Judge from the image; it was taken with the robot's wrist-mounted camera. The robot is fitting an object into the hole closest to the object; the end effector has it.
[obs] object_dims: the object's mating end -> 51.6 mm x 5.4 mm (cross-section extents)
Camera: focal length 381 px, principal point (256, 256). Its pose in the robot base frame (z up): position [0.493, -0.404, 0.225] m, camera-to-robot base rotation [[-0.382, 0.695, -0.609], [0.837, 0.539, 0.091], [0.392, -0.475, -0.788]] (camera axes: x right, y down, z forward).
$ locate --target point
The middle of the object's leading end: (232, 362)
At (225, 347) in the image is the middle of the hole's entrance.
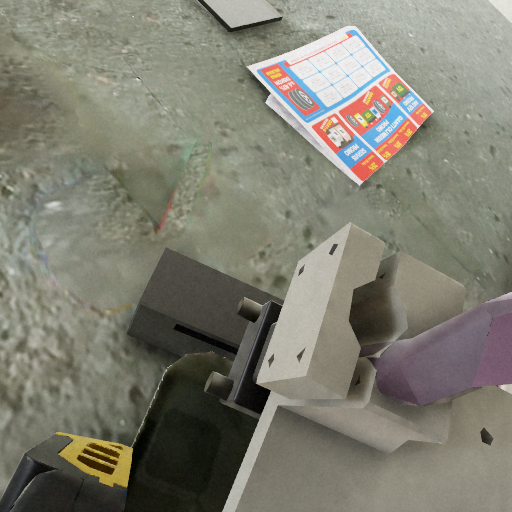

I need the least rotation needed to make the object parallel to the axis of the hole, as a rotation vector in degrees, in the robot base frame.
[0, -1, 1]
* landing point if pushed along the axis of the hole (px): (236, 350)
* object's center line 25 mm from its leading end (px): (216, 414)
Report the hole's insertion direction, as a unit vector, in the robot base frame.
[-0.99, -0.17, 0.00]
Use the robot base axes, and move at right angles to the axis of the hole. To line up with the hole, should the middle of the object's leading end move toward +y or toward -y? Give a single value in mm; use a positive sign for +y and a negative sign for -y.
-5
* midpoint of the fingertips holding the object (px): (191, 489)
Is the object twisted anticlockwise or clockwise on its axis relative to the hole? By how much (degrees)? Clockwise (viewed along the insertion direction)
0°
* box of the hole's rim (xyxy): [172, 323, 277, 368]
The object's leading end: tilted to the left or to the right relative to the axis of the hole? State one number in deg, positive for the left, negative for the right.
-1
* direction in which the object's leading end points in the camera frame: [0.26, -0.78, 0.57]
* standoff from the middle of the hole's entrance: 6 mm
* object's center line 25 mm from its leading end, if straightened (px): (217, 415)
